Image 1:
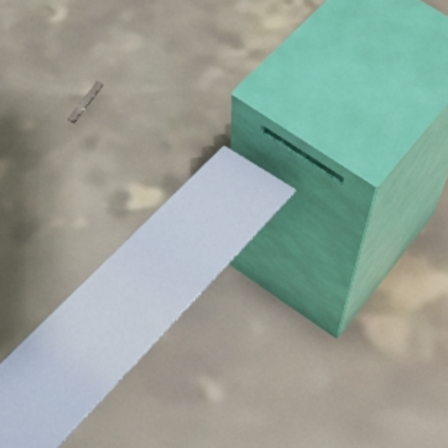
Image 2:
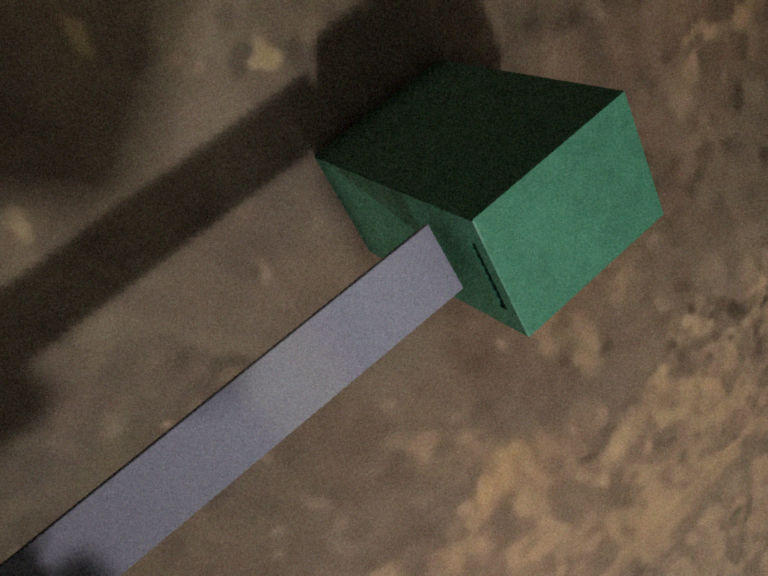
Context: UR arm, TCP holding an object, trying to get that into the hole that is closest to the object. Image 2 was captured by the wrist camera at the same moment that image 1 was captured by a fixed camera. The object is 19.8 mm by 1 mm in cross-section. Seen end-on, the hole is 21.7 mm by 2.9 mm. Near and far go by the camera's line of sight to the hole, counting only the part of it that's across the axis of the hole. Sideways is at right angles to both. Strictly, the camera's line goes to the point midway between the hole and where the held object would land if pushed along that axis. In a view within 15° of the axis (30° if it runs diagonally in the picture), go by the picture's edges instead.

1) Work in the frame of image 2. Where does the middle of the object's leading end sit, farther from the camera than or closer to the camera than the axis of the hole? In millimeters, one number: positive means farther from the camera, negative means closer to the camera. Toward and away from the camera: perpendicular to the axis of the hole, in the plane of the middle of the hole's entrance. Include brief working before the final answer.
Image 2: leading end at x=445, y=256, hole at x=487, y=276
Image 1: leading end at x=259, y=168, hole at x=301, y=154
Let g be the gap along the axis, d the offset away from image 2's camera, and s the offset downward in image 2
s ≈ -10.1 mm
In image 2 it looks 4.5 mm out along the axis: 0.94 g + 0.34 d + 0.01 s = 4.5
In image 1 it looks -4.6 mm across the axis (right is positive): 0.83 d + 0.55 s = -4.6
Solving: g = 4.5 mm, d = 1.2 mm
So: 1.2
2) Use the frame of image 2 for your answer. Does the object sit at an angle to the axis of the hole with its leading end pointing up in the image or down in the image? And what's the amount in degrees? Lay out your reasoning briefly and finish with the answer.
Leading end at x=445, y=256
50 mm back along its center line: x=279, y=391
If it were straight, that would be at x=282, y=394
The difference has a component of 4.2 px up in the image
At about 4.49 px/mm, that's 4.2 / 4.49 = 0.9 mm
Its rear end leans asin(0.9 / 50) = 1° that way, so its leading end points down in the image
So: 1 degree down
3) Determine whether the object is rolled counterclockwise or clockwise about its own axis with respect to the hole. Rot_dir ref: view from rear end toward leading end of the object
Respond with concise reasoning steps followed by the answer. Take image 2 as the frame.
Across its leading end, its midline runs from x=427, y=224 to x=462, y=287
Matched to the hole, that would run from x=429, y=224 to x=460, y=286
So it's rolled about 5° counterclockwise
So: Counterclockwise
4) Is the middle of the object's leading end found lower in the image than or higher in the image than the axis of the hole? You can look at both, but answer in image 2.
Higher
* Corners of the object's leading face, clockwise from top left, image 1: x=224, y=145, x=295, y=189, x=295, y=191, x=224, y=148
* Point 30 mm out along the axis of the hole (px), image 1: x=210, y=252
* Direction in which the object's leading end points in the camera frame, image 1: [0.57, -0.65, 0.50]
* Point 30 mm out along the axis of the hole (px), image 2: x=394, y=358
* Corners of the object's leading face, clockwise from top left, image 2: x=426, y=223, x=428, y=224, x=463, y=287, x=460, y=286
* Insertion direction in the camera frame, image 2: [0.74, -0.63, 0.24]
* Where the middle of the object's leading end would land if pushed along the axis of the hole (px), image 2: x=458, y=244
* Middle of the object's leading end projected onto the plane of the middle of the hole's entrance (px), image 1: x=271, y=155
